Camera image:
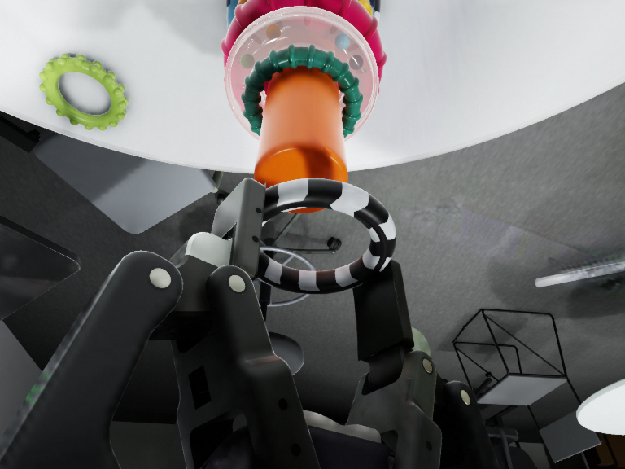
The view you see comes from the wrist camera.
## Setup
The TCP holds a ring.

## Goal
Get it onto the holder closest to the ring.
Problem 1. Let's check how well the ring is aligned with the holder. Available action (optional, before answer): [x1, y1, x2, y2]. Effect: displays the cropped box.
[220, 80, 450, 310]
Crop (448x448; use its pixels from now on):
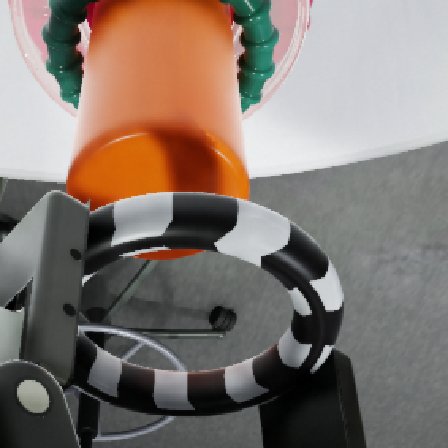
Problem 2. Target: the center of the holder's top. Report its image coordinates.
(157, 203)
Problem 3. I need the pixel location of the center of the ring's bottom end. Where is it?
(183, 296)
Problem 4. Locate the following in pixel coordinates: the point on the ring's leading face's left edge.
(36, 293)
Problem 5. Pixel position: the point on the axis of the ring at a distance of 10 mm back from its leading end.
(182, 336)
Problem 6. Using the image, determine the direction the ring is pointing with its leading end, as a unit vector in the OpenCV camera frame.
[0.01, -0.76, 0.65]
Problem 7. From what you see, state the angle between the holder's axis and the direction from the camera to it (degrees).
43 degrees
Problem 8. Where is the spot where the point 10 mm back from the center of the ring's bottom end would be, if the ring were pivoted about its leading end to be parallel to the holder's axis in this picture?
(183, 336)
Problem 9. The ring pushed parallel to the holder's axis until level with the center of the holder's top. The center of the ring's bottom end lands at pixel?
(182, 198)
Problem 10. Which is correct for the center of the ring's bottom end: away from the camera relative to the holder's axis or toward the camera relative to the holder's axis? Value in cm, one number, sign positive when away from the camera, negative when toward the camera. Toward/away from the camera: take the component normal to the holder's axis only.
-0.17
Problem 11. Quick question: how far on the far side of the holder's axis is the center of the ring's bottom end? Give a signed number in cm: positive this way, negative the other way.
-0.17
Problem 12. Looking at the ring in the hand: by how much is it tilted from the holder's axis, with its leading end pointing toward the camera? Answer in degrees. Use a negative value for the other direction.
0
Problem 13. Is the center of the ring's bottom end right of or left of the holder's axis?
Right
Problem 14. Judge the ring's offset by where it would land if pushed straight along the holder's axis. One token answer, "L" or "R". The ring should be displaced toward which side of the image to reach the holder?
L
